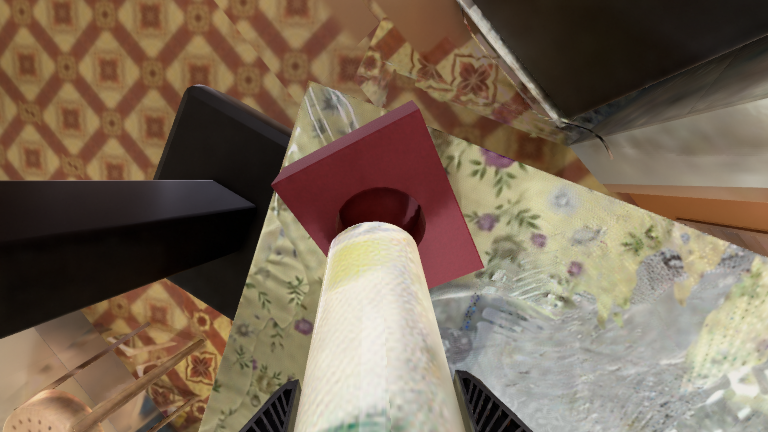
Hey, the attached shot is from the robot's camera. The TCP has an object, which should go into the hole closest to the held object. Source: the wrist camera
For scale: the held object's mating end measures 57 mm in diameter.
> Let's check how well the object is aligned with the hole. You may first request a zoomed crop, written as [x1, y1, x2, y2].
[210, 72, 570, 432]
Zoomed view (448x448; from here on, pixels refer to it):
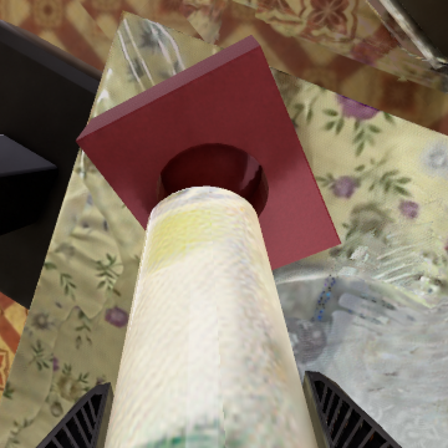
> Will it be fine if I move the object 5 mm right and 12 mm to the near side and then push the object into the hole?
No. Tilt the object's tail end 10° to the near side, pivoting on its leading end. Then make that move, and push it straight in.
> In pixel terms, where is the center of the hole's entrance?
(212, 194)
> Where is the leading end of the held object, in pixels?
(203, 223)
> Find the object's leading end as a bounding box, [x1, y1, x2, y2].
[150, 184, 255, 255]
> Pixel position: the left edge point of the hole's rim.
(156, 196)
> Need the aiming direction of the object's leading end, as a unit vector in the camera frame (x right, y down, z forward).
[-0.05, -0.65, 0.76]
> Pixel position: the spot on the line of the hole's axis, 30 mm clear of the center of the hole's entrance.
(215, 231)
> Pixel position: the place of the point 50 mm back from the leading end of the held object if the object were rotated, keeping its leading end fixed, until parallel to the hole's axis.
(204, 303)
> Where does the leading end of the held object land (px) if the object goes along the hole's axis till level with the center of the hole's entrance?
(203, 213)
